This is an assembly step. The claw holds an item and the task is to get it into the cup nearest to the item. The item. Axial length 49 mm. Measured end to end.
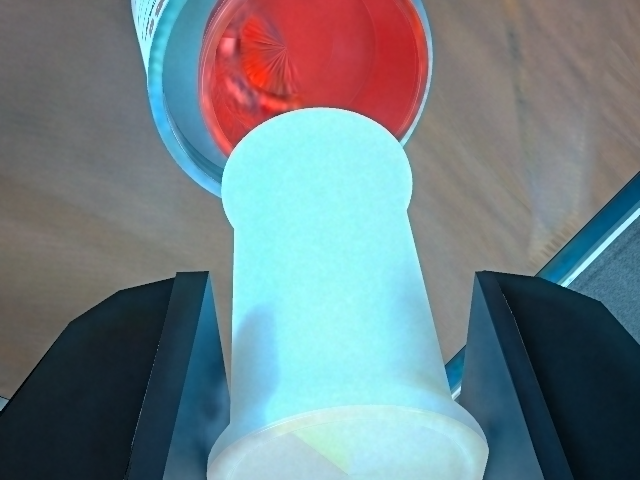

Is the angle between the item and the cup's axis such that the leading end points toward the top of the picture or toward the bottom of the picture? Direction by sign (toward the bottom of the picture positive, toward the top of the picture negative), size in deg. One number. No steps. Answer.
-11
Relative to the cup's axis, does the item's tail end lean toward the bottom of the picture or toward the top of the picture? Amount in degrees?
11° down
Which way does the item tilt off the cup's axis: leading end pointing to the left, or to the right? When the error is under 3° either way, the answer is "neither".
Right
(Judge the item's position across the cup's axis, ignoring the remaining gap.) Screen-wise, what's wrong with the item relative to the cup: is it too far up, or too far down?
It's too far down on the screen.
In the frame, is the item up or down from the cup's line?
It's down from the line in the frame.
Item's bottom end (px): (316, 187)
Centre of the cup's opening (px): (319, 84)
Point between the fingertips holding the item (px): (342, 347)
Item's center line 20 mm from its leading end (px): (327, 280)
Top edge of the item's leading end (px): (317, 105)
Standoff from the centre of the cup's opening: 34 mm
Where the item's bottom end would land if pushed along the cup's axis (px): (268, 109)
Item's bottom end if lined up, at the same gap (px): (381, 155)
